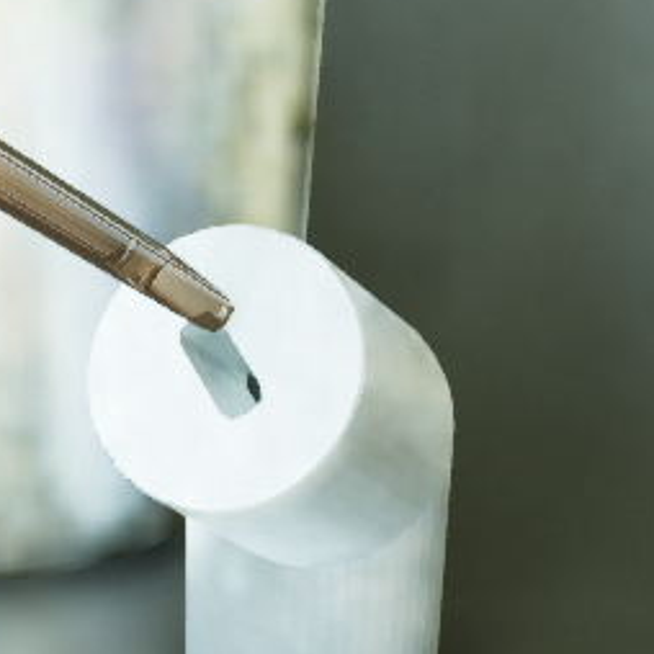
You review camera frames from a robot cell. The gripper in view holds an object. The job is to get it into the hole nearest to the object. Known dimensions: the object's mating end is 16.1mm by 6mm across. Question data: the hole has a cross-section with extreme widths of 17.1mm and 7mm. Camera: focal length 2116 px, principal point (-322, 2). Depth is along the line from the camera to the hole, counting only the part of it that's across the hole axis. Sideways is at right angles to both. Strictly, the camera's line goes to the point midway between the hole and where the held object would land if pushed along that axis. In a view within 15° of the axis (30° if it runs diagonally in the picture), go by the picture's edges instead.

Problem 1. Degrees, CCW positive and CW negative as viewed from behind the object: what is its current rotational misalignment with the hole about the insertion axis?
17°
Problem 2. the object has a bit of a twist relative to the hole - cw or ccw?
ccw
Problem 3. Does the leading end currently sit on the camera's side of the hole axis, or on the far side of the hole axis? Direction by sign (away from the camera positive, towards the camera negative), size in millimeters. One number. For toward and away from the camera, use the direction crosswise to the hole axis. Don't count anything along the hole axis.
+9.0
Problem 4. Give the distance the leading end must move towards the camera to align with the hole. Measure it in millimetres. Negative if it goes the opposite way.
+9.0
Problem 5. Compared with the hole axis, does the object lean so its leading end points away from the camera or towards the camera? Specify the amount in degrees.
away, 7 deg
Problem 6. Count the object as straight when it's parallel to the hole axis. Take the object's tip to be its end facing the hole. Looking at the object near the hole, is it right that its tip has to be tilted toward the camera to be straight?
Yes
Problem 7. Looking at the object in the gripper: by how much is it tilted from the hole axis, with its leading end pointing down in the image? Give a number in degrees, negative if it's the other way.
-1
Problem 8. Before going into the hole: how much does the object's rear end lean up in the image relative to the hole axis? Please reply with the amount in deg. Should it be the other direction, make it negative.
-1
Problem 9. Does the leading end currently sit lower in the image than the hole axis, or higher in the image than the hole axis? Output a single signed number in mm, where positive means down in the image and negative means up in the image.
-6.2
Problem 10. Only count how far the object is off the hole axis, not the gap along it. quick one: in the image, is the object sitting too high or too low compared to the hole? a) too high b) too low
a
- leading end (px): (190, 292)
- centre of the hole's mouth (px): (219, 364)
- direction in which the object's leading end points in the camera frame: [0.55, 0.33, 0.77]
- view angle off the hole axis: 30 deg
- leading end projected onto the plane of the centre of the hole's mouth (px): (197, 297)
